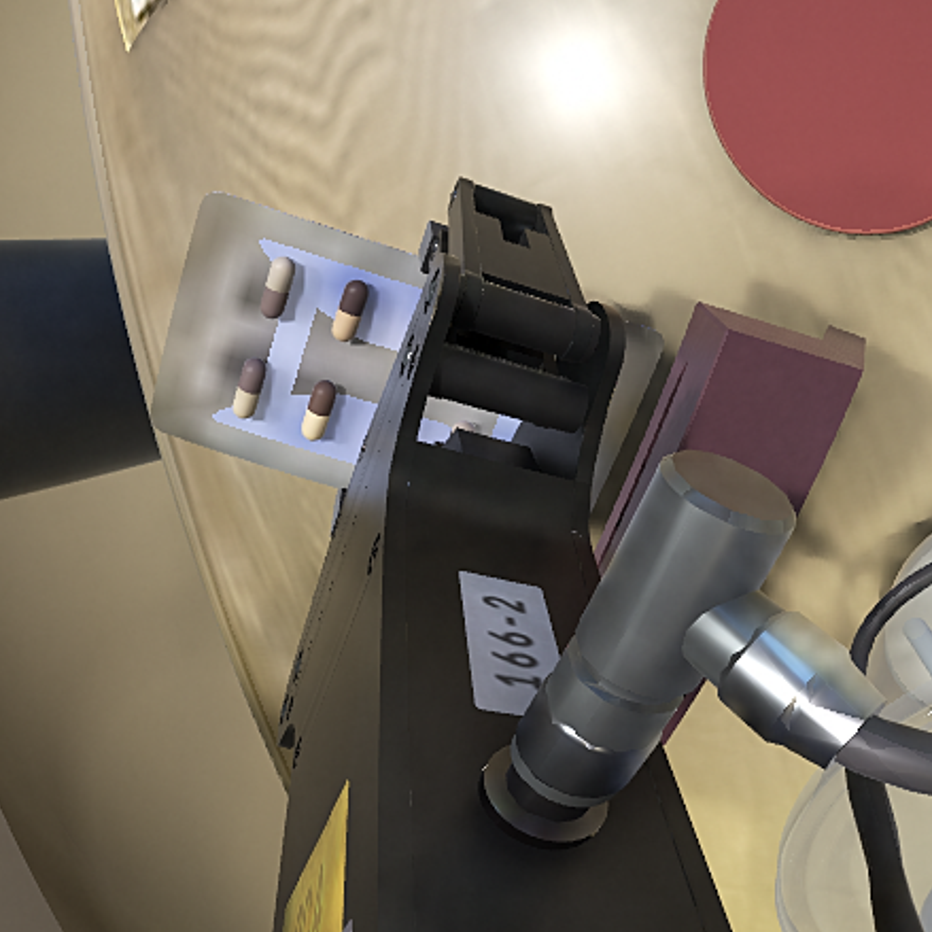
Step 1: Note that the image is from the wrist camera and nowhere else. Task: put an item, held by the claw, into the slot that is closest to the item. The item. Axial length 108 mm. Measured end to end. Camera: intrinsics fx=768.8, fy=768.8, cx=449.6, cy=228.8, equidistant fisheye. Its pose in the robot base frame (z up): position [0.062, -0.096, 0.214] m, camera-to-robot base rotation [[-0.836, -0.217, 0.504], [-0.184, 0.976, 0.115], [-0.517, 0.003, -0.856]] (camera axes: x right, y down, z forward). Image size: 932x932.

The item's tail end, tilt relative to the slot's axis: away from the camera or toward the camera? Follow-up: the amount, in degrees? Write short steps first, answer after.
If it were straight, the item would be seen about 73° from end-on
It's seen about 66° from end-on
Its tail end leans 73 - 66 = 7° toward the camera, so its leading end points away from the camera
Final answer: toward, 7°
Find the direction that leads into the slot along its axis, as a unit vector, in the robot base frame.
[-0.86, 0.11, -0.50]
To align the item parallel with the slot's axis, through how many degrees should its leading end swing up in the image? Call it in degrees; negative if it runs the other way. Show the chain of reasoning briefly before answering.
Leading end at (621, 445)
50 mm back along its center line: (420, 391)
If it were straight, that would be at (419, 388)
The difference has a component of 3.1 px down in the image
At about 4.38 px/mm, that's 3.1 / 4.38 = 0.7 mm
Its tail end leans asin(0.7 / 50) = 1° that way, so its leading end points up in the image
Final answer: -1
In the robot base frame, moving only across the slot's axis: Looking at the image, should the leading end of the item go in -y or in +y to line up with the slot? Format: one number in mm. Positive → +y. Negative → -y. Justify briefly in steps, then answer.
Move down in the image ≈ 6.9 mm, along [-0.08, 0.94, 0.35]
Move away from the camera ≈ -9.6 mm, along [0.50, 0.34, -0.80]
y: 6.9 × 0.94 + -9.6 × 0.34 = 3.2 mm
Final answer: 3.2
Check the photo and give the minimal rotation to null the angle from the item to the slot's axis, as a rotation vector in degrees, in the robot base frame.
[0, 7, 2]
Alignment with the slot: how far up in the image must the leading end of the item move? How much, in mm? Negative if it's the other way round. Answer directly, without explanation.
-6.9
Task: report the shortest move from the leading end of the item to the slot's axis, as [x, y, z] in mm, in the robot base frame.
[-5.4, 3.2, 10.1]
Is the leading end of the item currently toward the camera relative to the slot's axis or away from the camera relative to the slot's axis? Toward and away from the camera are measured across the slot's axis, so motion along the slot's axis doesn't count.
away
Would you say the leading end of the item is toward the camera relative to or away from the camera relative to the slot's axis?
away
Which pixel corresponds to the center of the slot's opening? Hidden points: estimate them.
(637, 480)
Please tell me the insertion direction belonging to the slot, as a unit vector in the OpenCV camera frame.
[0.96, 0.30, 0.00]
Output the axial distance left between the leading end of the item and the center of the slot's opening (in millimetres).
2.9 mm
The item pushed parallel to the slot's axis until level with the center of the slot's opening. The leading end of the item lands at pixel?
(632, 448)
